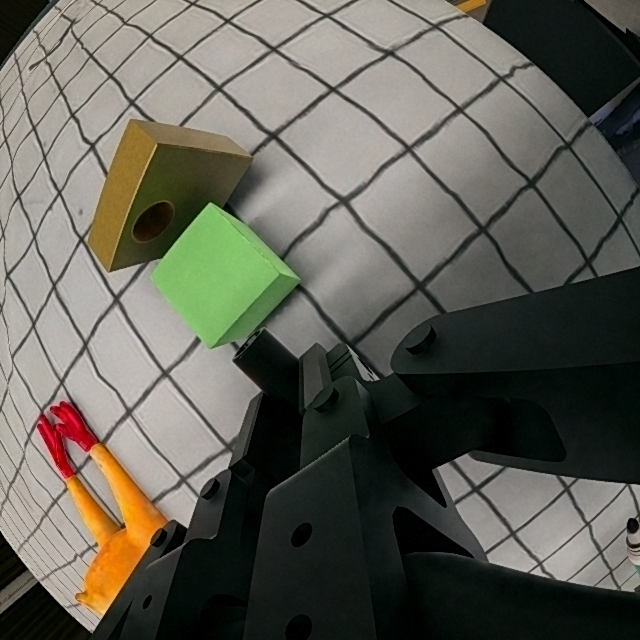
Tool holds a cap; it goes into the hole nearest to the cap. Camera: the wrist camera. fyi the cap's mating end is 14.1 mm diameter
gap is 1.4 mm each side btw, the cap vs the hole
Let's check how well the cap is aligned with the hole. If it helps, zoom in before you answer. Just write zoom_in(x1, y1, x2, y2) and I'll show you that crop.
zoom_in(70, 150, 340, 420)
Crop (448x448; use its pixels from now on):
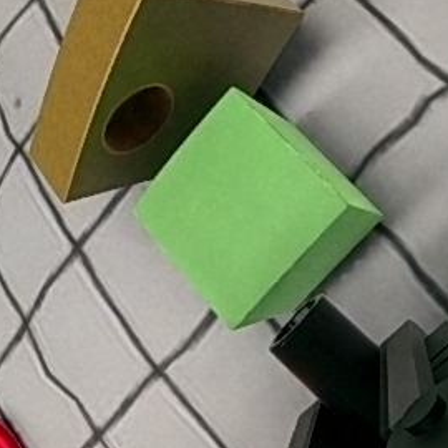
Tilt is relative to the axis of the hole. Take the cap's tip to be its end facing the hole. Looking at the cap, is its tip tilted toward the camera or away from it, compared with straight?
toward
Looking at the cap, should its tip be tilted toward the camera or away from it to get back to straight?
away
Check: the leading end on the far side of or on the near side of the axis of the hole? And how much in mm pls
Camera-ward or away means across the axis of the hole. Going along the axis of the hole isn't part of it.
near side, 4.5 mm
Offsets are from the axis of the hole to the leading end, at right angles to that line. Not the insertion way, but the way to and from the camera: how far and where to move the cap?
4.5 mm farther from the camera
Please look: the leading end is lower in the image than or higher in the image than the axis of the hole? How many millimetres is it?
lower, 3.9 mm
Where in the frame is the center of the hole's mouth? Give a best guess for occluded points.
[138, 119]
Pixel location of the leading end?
[294, 320]
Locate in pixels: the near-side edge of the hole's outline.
[123, 101]
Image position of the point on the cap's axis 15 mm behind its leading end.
[356, 379]
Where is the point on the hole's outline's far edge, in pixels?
[152, 136]
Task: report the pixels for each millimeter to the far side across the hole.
2.7
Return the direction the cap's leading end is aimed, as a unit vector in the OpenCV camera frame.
[-0.67, -0.70, -0.23]
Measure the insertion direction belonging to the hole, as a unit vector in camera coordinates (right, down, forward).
[-0.71, -0.70, 0.04]
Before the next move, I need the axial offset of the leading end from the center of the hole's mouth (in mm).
54.4 mm
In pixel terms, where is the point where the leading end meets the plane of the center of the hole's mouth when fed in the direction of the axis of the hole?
[116, 123]
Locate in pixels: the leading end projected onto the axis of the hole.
[312, 307]
